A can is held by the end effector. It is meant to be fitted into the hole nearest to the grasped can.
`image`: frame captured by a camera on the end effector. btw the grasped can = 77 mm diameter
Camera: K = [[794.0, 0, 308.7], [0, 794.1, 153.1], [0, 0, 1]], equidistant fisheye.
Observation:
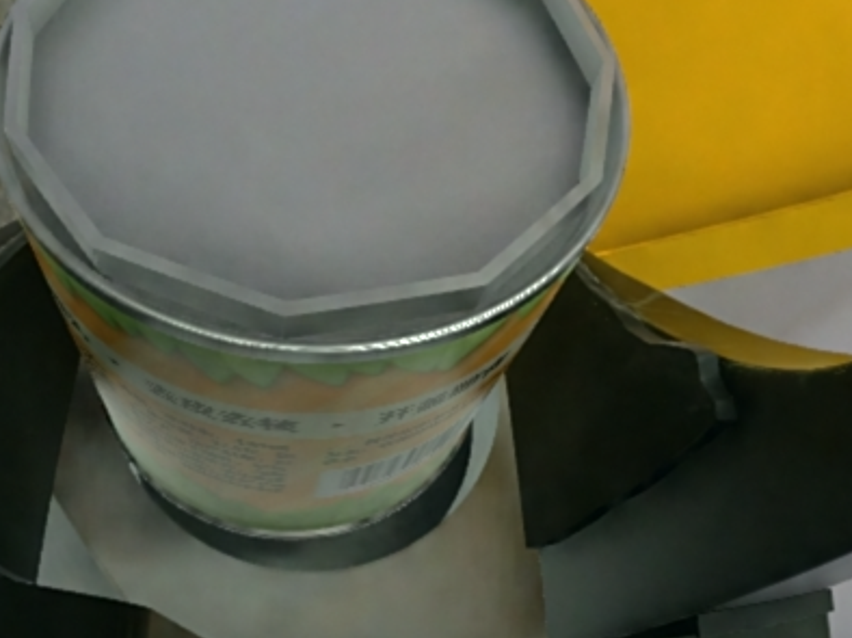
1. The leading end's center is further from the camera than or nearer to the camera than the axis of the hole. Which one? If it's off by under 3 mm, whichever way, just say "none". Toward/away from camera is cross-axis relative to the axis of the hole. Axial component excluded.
further
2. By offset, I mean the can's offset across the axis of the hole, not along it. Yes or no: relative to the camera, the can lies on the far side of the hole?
Yes
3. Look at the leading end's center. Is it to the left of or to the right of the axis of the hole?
left
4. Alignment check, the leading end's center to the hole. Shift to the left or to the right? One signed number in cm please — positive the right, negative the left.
0.41
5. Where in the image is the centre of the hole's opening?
[307, 378]
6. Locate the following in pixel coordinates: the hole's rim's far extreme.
[322, 217]
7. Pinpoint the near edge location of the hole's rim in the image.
[288, 571]
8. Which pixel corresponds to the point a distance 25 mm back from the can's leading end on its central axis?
[294, 289]
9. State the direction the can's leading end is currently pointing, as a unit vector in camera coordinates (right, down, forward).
[-0.05, 0.62, 0.78]
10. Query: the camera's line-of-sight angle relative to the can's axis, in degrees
24
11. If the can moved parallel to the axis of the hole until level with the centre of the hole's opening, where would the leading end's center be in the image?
[289, 354]
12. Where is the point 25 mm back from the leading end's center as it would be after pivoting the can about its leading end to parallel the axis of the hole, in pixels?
[294, 289]
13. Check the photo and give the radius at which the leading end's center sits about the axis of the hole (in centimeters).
0.63
